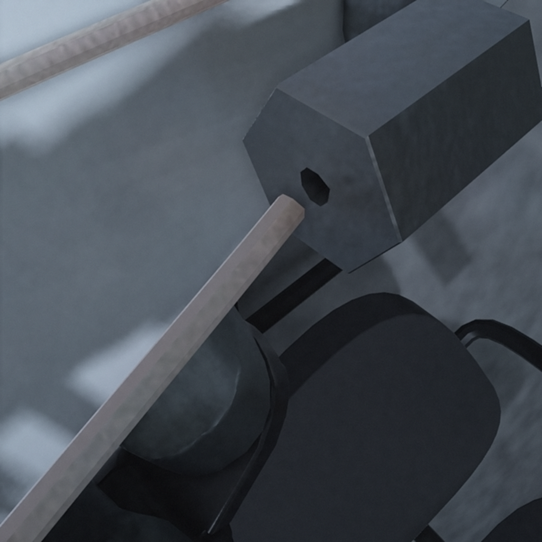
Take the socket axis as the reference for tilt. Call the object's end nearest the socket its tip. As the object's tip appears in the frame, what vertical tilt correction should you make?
Tip tilted down
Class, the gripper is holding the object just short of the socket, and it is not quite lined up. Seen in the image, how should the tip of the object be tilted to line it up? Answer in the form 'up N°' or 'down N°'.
down 12°
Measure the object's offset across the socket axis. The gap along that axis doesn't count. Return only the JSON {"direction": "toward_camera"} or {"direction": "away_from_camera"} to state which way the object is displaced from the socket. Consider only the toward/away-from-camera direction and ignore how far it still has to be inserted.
{"direction": "away_from_camera"}
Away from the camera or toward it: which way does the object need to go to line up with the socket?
toward
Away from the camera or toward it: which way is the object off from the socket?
away
